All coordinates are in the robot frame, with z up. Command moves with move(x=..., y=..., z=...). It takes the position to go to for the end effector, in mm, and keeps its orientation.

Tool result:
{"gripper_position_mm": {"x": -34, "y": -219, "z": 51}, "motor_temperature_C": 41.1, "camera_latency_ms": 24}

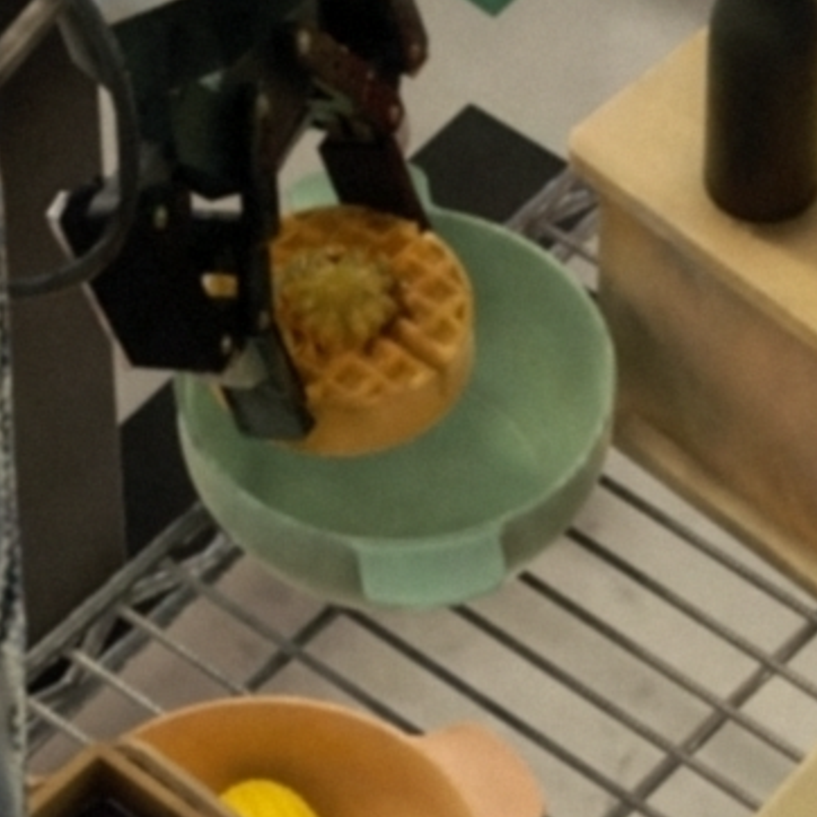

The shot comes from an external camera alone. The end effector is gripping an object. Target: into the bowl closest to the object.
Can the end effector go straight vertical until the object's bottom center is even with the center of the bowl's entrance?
move(x=-34, y=-219, z=49)
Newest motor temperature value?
41.1 C
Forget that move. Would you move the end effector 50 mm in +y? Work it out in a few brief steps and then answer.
Now at {"x": -34, "y": -219, "z": 51}
Move by {"x": 0, "y": 50, "z": 0}
x: -34 + 0 = -34
y: -219 + 50 = -169
z: 51 + 0 = 51
Answer: move(x=-34, y=-169, z=51)
